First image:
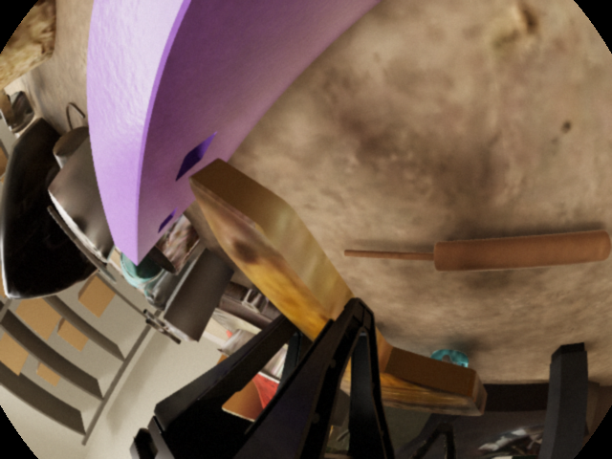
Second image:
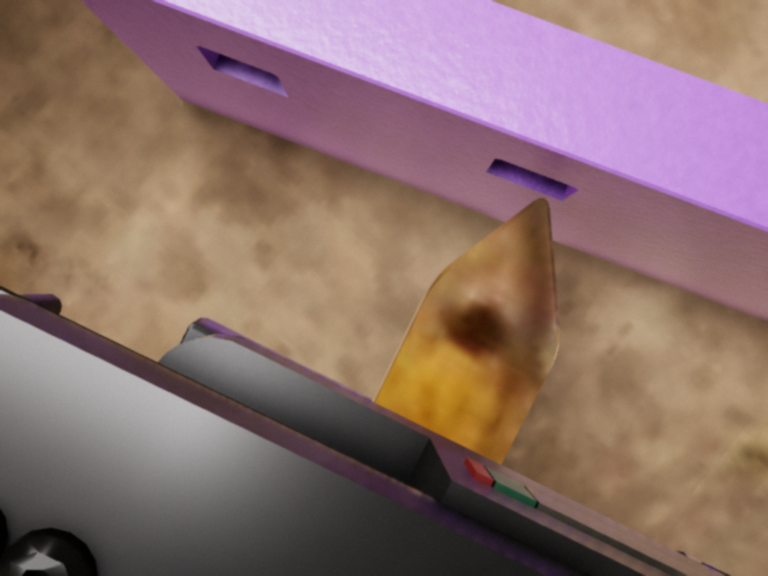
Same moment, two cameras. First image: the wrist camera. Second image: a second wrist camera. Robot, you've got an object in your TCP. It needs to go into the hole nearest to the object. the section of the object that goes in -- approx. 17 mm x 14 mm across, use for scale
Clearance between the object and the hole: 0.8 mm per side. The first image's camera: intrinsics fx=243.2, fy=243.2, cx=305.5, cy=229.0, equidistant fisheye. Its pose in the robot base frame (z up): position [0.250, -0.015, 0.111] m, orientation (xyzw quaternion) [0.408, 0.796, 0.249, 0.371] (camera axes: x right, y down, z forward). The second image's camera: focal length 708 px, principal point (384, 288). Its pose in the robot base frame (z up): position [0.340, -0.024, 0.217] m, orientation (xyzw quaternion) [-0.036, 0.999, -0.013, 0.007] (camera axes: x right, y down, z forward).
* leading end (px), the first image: (202, 167)
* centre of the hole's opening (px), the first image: (194, 157)
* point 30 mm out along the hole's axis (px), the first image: (256, 215)
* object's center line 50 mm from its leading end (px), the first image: (293, 277)
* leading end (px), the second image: (537, 205)
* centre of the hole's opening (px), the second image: (530, 180)
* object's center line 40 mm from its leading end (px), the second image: (458, 375)
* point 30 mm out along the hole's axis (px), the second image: (481, 309)
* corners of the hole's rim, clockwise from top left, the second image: (495, 157), (580, 189), (561, 200), (485, 171)
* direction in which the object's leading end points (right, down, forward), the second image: [0.44, -0.89, 0.14]
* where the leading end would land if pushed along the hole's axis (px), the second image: (546, 182)
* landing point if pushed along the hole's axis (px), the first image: (191, 157)
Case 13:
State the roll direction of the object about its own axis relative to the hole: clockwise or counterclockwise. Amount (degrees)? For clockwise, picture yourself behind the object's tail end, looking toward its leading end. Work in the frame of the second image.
0°
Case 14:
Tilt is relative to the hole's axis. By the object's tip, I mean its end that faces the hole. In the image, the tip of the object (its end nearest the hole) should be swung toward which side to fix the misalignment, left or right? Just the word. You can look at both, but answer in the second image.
left
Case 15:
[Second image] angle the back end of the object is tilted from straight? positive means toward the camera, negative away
+7°
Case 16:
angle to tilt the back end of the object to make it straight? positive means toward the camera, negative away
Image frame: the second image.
-7°
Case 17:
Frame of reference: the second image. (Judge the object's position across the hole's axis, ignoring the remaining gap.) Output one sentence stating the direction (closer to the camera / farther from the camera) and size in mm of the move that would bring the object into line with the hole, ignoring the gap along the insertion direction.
Move it 2.3 mm farther from the camera.
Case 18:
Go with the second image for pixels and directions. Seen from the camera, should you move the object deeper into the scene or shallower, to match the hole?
Deeper
